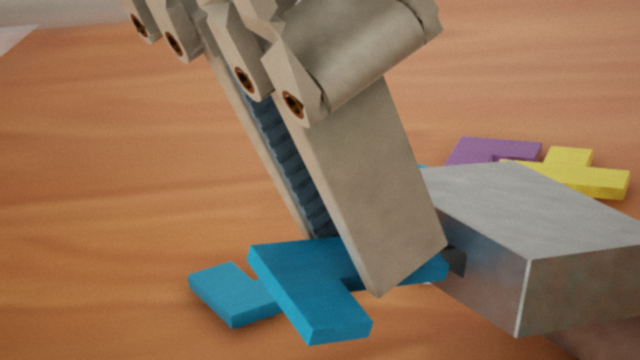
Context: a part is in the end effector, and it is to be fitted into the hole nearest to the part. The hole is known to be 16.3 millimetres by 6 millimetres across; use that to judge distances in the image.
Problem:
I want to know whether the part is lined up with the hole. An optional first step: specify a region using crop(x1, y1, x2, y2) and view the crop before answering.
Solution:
crop(210, 10, 560, 360)
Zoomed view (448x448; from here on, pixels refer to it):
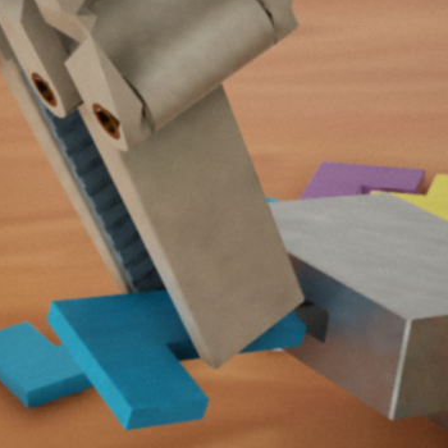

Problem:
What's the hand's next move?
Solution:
Twist the part 14 deg counterclockwise, as seen from its rear end. Then guide it straight in.

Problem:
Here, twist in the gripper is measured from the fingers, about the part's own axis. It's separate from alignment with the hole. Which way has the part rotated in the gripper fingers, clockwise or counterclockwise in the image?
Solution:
Clockwise

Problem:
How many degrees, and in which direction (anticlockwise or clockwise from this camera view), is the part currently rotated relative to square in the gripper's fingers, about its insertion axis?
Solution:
16°, clockwise
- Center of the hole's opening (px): (299, 311)
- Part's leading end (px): (282, 312)
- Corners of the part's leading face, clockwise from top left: (264, 279), (307, 326), (300, 346), (257, 299)
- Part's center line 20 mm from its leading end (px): (190, 322)
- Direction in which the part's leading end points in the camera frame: [0.85, -0.06, 0.52]
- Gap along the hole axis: 0.39 cm
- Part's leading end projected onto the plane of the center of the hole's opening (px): (298, 310)
